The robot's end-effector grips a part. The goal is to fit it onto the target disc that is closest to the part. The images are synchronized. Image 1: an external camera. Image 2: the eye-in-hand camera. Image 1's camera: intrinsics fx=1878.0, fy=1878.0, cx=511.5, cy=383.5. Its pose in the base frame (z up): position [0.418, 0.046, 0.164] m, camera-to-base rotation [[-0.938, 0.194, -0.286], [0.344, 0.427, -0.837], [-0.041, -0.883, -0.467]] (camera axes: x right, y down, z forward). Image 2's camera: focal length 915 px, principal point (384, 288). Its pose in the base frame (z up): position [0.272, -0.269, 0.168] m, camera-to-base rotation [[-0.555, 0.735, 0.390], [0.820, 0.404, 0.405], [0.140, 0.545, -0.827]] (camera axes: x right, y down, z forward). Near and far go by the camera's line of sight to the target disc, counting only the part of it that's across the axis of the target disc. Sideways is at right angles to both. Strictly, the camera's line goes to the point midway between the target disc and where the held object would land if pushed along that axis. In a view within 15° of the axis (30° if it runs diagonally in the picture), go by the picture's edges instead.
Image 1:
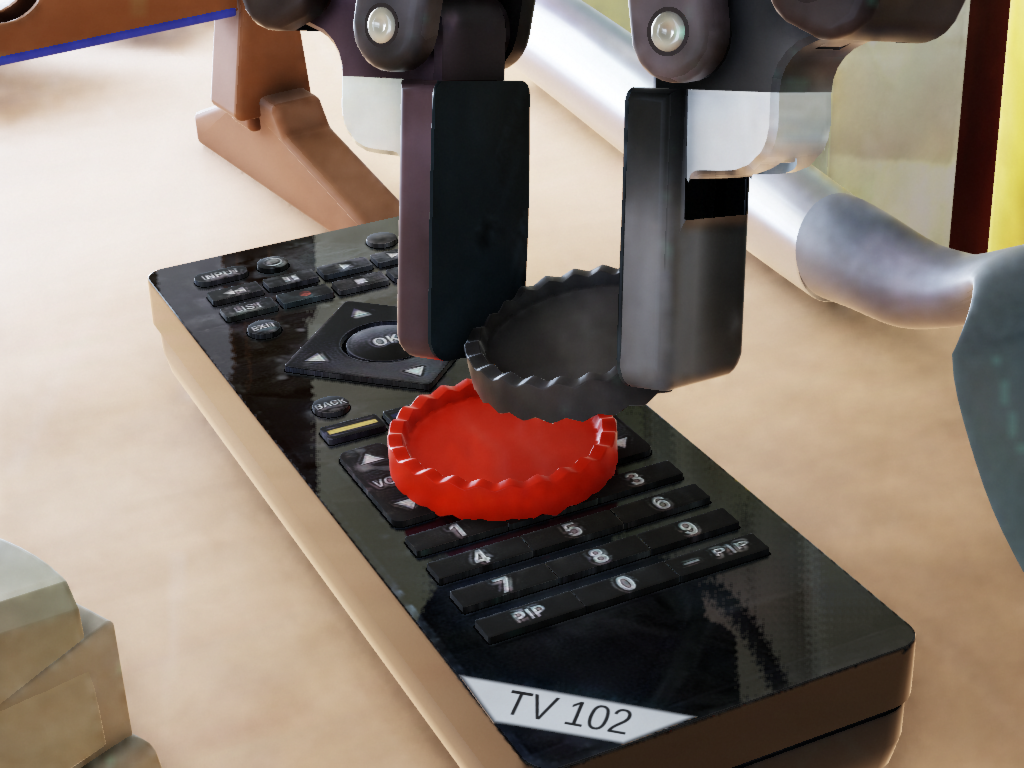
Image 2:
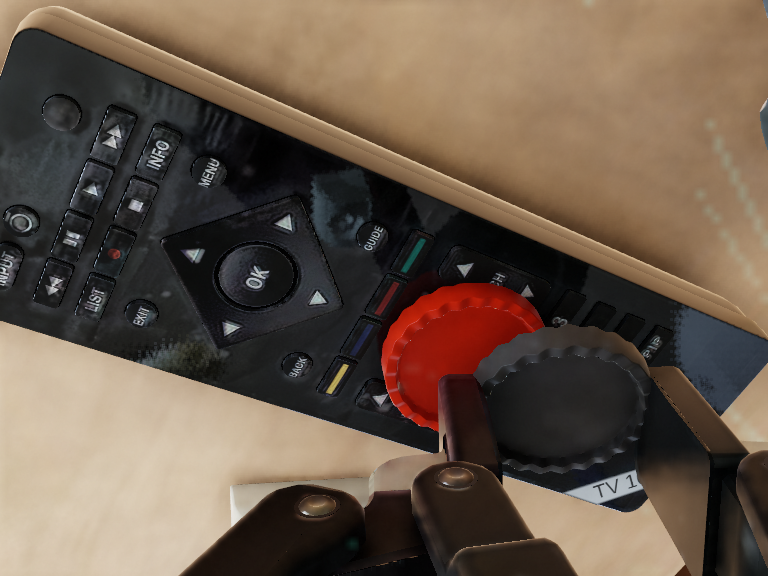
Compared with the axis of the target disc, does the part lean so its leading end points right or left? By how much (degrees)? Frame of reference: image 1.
right, 10°
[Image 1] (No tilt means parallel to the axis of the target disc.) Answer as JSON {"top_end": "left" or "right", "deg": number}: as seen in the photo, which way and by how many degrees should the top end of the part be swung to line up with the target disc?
{"top_end": "right", "deg": 10}
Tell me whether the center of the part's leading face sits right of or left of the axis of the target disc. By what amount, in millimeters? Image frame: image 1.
right, 12.8 mm
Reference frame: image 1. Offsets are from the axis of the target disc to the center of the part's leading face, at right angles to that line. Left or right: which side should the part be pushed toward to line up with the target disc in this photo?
left
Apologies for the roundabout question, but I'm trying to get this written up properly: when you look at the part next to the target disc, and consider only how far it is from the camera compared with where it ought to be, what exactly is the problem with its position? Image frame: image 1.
It's too close to the camera
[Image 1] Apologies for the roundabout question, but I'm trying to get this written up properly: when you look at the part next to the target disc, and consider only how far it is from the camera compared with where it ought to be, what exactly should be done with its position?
Move it farther from the camera
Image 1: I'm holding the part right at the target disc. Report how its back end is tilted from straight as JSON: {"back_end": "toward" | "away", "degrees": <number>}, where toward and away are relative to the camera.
{"back_end": "toward", "degrees": 2}
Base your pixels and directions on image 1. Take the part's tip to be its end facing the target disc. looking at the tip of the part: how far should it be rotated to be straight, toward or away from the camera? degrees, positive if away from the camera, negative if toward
-2°
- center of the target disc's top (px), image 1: (501, 426)
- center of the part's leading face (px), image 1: (590, 360)
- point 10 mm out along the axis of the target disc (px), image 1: (498, 364)
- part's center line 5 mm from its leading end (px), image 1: (583, 329)
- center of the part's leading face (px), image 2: (556, 389)
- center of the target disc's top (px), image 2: (470, 369)
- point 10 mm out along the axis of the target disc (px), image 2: (481, 403)
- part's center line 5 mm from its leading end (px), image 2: (560, 410)
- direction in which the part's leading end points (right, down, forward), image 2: [-0.02, -0.65, 0.76]
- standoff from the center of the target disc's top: 12.4 mm
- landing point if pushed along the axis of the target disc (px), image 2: (537, 348)
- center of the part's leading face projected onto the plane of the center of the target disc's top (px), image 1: (592, 439)
